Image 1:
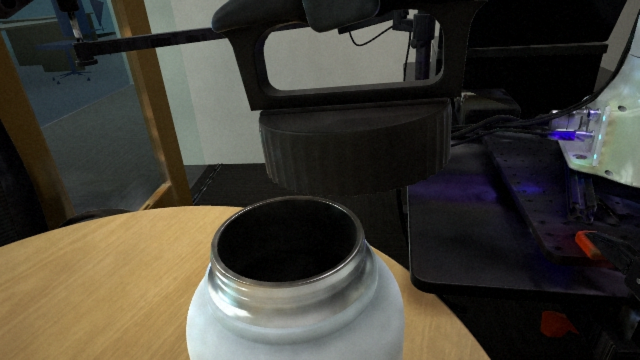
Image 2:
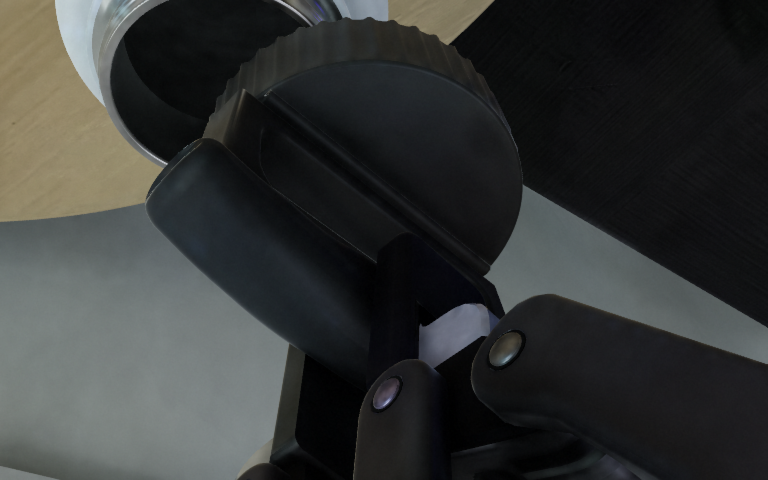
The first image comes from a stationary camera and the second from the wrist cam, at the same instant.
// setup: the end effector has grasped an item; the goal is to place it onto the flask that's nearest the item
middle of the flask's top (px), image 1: [288, 232]
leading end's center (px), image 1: [356, 157]
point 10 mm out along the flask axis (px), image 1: [285, 210]
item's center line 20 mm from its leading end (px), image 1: [351, 105]
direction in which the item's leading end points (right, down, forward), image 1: [0.12, 0.91, 0.39]
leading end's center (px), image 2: [356, 158]
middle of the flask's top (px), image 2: [224, 94]
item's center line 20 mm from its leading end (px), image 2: [363, 208]
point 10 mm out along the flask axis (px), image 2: [223, 118]
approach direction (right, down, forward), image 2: [-0.12, -0.68, 0.72]
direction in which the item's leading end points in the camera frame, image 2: [-0.10, -0.61, 0.78]
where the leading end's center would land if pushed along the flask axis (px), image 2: [347, 100]
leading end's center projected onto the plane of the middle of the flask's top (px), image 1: [356, 210]
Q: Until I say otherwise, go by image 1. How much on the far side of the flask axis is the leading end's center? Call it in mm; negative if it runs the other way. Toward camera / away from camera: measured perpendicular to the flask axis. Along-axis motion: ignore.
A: 12.7
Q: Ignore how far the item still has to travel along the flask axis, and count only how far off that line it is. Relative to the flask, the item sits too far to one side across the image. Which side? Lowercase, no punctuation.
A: right
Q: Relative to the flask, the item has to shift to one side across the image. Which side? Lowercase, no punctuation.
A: left
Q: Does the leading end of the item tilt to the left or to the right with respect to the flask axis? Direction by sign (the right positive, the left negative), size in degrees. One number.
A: 4
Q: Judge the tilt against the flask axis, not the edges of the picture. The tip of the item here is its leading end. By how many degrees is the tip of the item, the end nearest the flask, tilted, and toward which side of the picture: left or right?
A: 4° to the right
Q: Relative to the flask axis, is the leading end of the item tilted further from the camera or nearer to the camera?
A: nearer
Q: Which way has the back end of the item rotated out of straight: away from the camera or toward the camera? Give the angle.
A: Away from the camera, 4°
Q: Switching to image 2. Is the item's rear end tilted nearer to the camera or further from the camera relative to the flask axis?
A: nearer
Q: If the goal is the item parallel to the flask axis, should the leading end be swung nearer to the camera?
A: yes
